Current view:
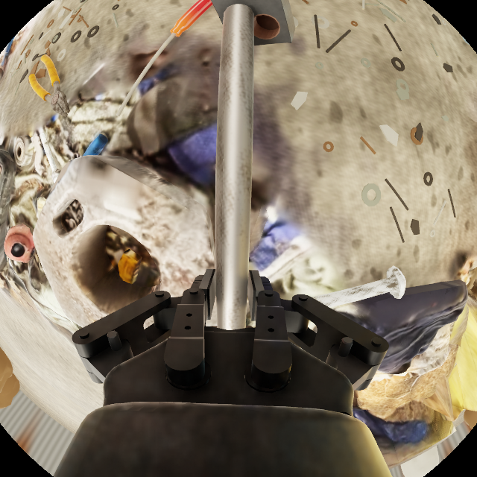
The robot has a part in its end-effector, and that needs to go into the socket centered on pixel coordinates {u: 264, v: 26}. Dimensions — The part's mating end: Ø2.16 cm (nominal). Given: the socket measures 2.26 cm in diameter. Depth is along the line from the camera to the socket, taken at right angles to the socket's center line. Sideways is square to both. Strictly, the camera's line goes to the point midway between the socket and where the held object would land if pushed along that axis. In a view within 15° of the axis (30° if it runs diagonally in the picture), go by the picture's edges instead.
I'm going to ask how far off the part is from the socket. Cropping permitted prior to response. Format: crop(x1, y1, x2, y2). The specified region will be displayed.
crop(150, 0, 290, 140)
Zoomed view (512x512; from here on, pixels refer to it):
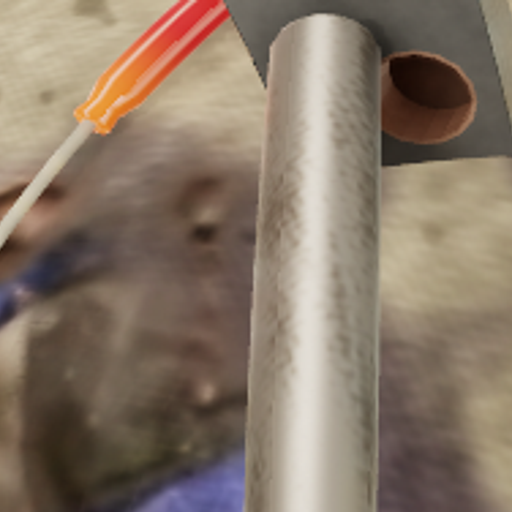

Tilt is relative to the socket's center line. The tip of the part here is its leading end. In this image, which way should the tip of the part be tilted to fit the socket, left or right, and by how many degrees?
Right, 24 degrees

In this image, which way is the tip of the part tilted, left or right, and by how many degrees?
Left, 24 degrees

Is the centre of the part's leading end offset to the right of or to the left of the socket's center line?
left

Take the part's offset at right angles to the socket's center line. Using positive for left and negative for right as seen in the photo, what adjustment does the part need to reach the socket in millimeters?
-23.0 mm

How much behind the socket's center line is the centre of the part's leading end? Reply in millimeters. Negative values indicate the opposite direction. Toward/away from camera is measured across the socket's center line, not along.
-1.5

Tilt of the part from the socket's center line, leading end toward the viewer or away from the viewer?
toward

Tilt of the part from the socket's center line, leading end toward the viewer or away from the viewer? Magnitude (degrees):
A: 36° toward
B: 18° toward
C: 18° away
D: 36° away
B

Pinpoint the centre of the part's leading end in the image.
[325, 45]

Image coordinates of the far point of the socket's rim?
[388, 130]

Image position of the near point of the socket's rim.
[451, 65]

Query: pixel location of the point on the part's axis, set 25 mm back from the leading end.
[322, 121]

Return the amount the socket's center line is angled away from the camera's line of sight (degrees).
21

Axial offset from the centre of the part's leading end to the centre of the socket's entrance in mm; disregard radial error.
5.7 mm

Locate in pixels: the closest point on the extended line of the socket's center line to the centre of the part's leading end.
[413, 105]

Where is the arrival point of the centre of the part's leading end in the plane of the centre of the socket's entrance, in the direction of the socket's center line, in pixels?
[332, 39]

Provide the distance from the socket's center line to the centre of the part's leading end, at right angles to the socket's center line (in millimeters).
23.1
